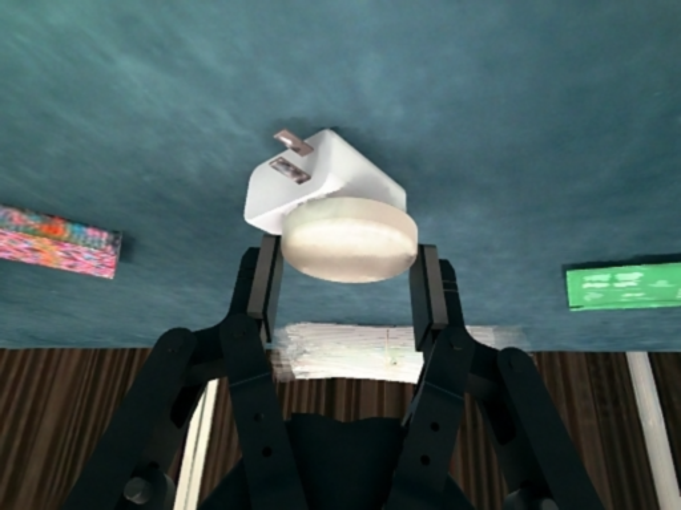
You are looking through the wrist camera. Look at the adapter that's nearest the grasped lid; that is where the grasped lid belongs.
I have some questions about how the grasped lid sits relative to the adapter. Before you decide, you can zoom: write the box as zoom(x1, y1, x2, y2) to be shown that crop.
zoom(180, 30, 500, 350)
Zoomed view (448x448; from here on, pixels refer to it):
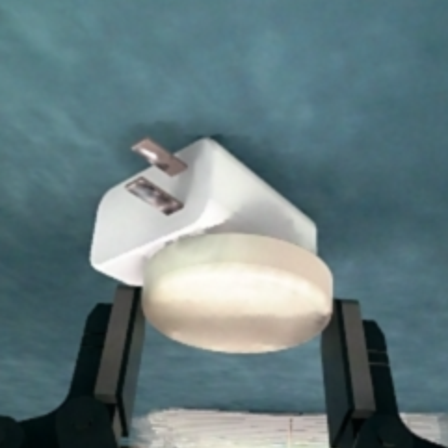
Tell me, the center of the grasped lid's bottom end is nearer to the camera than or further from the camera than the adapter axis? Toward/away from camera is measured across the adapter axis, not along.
nearer
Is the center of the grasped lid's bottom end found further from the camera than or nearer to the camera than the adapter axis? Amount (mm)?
6.1 mm nearer
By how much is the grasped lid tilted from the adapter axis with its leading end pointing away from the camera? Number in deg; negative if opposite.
2.3
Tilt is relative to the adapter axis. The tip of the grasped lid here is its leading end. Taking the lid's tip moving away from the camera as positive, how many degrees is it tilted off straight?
2.3°
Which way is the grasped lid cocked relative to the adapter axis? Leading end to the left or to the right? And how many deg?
0.1° right
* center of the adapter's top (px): (203, 283)
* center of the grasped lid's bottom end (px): (237, 283)
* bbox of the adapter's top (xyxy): [91, 224, 310, 324]
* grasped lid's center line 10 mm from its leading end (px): (236, 313)
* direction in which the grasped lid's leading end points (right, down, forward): [0.05, -0.90, 0.42]
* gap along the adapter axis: 2.1 mm
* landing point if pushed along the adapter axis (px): (237, 277)
